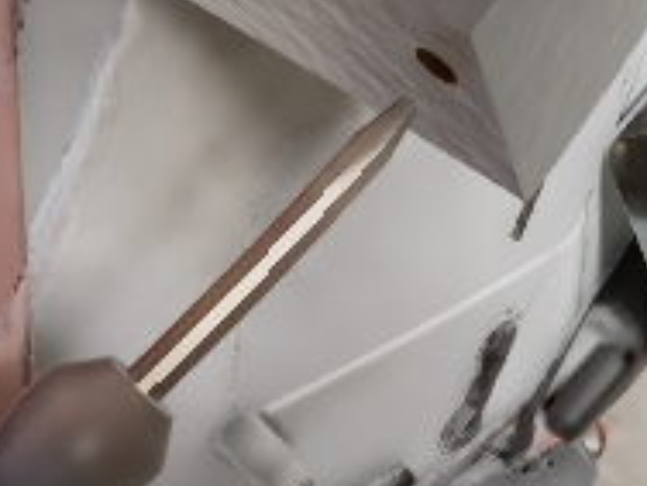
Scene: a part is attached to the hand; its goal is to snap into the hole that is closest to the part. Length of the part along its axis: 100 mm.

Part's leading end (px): (412, 101)
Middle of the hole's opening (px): (436, 66)
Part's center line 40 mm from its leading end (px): (112, 415)
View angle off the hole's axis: 71.3°
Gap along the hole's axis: 1.4 mm
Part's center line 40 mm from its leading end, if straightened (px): (127, 426)

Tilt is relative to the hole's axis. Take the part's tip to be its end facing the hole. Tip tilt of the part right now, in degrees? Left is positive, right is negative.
-2.5°

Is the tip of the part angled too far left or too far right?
Too far right

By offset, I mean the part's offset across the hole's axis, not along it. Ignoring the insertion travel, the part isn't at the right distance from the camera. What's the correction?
Bring it closer to the camera.

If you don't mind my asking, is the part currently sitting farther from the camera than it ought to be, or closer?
farther
